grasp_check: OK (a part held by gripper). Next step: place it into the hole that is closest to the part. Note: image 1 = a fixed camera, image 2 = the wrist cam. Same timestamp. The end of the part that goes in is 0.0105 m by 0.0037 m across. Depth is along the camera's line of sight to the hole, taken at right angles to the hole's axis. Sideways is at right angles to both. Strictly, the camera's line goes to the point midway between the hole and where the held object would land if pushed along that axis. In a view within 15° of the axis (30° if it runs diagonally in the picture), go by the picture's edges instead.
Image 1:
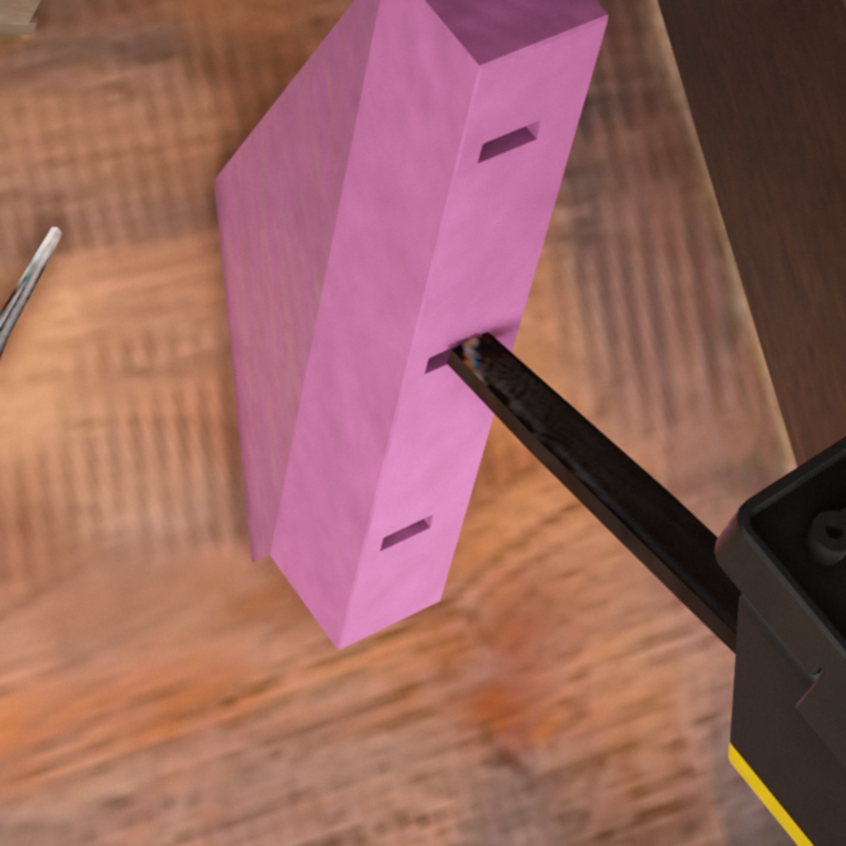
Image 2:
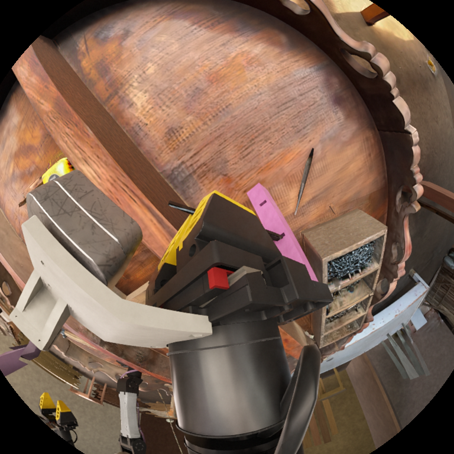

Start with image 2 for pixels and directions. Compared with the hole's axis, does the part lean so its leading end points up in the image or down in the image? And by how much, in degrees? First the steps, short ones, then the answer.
Leading end at [279, 238]
50 mm back along its center line: [252, 230]
If it were straight, that would be at [257, 225]
The difference has a component of 6.6 px down in the image
At about 1.04 px/mm, that's 6.6 / 1.04 = 6.3 mm
Its back end leans asin(6.3 / 50) = 7° that way, so its leading end points up in the image
Answer: 7° up
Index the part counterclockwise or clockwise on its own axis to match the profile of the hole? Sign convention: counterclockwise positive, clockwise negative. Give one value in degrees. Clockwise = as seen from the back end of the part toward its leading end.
8
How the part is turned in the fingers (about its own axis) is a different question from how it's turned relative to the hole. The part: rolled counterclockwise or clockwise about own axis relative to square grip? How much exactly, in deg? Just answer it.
8° clockwise
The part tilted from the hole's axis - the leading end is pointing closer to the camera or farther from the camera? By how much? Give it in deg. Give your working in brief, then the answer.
If it were straight, the part would be seen about 30° from end-on
It's seen about 33° from end-on
Its back end leans 33 - 30 = 3° farther from the camera, so its leading end points closer to the camera
Answer: 3° closer
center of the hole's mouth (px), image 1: [453, 354]
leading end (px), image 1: [467, 347]
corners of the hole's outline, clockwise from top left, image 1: [428, 358], [483, 333], [478, 350], [424, 374]
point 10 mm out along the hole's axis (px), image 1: [486, 395]
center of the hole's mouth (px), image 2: [280, 236]
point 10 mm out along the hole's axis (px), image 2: [276, 234]
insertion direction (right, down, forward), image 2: [0.66, 0.29, 0.69]
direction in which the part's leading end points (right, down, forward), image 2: [0.74, 0.20, 0.64]
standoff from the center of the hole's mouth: 0.8 mm
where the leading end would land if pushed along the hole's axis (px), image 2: [280, 238]
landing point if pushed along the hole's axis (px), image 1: [464, 343]
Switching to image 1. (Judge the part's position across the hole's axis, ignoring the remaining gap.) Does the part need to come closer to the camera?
No.
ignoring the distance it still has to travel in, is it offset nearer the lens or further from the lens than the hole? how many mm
nearer the lens, 0.7 mm
